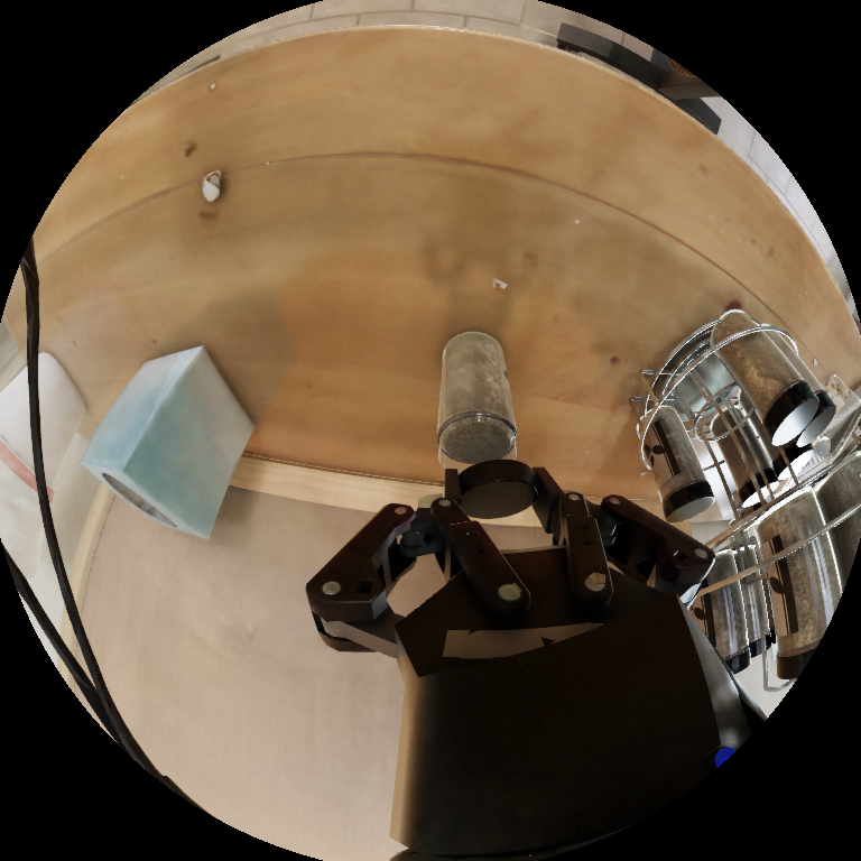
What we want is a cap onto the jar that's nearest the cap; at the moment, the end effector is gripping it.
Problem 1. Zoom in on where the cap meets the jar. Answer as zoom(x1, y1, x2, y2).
zoom(400, 370, 590, 560)
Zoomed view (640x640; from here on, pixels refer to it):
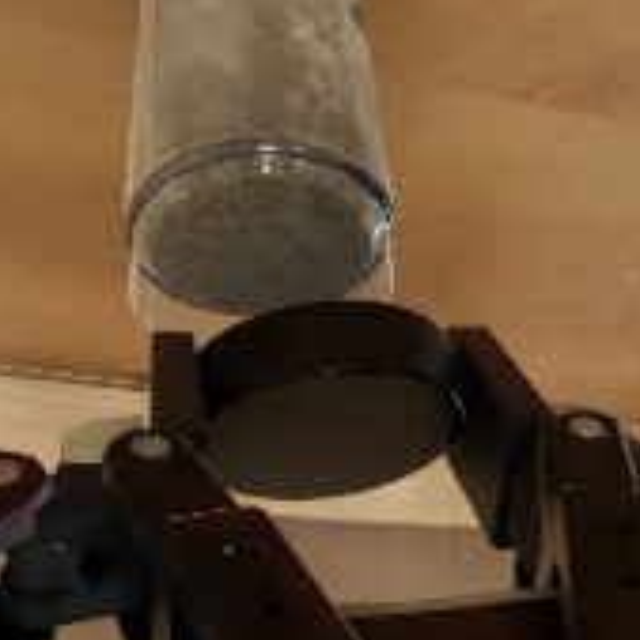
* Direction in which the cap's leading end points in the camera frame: [0.00, -0.76, 0.66]
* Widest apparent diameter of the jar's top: 265 px
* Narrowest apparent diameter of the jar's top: 152 px
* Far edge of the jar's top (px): [267, 366]
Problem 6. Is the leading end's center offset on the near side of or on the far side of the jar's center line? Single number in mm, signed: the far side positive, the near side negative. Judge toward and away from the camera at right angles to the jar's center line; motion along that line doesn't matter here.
18.7
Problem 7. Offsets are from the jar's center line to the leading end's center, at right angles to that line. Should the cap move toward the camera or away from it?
toward
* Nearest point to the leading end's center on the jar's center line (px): [262, 316]
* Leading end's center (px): [318, 377]
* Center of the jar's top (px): [262, 297]
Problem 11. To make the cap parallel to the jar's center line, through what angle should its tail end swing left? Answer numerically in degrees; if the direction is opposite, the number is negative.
4
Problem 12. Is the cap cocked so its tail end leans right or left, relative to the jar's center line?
Right
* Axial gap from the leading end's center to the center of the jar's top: 3.5 mm
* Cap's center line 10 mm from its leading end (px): [325, 430]
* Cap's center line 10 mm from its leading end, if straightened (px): [321, 431]
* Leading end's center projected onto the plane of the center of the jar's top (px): [317, 359]
